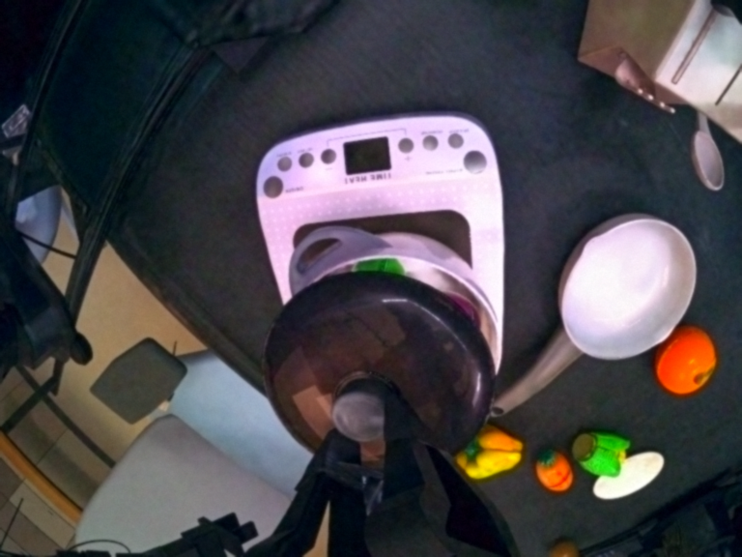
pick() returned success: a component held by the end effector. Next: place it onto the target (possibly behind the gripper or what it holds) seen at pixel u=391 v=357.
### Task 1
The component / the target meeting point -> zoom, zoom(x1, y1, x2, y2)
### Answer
zoom(160, 130, 530, 500)
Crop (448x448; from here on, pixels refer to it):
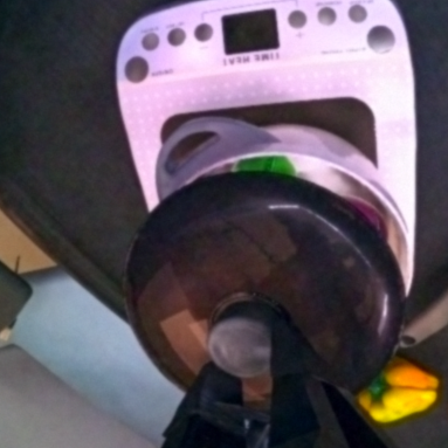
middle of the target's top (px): [280, 275]
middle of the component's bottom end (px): [258, 311]
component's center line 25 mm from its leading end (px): [245, 348]
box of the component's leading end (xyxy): [126, 171, 404, 414]
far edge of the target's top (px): [261, 359]
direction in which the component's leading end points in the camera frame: [0.19, -0.24, 0.95]
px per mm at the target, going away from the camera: 1.8
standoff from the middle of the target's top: 23.8 mm
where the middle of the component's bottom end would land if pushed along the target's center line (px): [267, 275]

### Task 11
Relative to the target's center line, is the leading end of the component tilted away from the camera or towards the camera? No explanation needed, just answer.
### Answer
away

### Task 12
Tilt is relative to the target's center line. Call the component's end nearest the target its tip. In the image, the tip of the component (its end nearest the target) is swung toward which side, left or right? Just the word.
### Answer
right

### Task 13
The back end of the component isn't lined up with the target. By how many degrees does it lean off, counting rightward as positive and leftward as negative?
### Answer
-3°

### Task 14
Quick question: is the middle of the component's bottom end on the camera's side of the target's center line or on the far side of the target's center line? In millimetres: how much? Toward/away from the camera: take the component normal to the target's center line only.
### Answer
far side, 1.4 mm

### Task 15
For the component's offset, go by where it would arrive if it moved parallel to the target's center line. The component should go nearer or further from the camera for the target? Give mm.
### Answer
Nearer, 1.4 mm.
